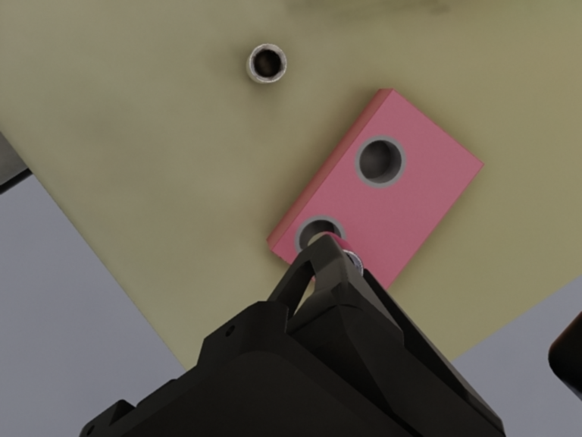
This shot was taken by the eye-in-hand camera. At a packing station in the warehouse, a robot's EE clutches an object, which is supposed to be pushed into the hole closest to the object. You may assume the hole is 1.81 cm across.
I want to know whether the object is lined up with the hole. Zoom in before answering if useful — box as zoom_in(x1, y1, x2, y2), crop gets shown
zoom_in(260, 200, 360, 300)
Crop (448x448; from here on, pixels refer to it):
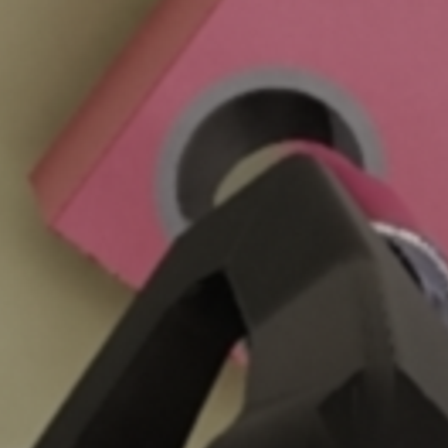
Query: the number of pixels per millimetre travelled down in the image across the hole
10.4
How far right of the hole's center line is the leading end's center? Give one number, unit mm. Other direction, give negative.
-2.3
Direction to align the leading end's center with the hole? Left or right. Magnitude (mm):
Right, 2.3 mm
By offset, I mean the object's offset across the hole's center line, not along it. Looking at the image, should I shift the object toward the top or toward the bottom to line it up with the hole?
Shift it toward the bottom of the image.
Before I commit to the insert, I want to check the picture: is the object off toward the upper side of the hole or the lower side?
It's off toward the upper side in the picture.
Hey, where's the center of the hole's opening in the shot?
(271, 182)
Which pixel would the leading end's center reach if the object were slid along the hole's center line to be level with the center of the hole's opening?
(247, 162)
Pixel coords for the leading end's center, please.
(290, 219)
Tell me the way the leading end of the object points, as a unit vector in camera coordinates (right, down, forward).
[-0.15, -0.29, 0.95]
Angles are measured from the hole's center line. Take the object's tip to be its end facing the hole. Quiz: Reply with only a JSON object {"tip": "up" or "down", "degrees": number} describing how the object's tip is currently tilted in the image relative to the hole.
{"tip": "up", "degrees": 5}
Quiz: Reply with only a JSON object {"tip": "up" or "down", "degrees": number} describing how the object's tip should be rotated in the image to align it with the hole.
{"tip": "down", "degrees": 5}
